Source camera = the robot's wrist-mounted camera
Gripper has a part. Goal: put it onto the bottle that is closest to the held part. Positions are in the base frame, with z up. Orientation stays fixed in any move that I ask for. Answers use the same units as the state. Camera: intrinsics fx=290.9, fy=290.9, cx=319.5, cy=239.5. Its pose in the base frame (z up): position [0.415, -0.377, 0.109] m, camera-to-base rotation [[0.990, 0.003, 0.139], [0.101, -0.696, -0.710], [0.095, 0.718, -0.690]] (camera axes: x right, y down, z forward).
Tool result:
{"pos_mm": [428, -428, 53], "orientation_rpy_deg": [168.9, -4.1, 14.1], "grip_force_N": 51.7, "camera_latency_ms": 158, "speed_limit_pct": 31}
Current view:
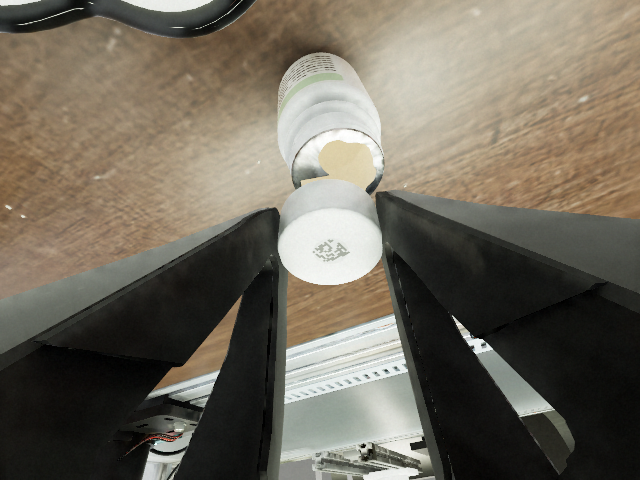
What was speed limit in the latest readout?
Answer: 31%
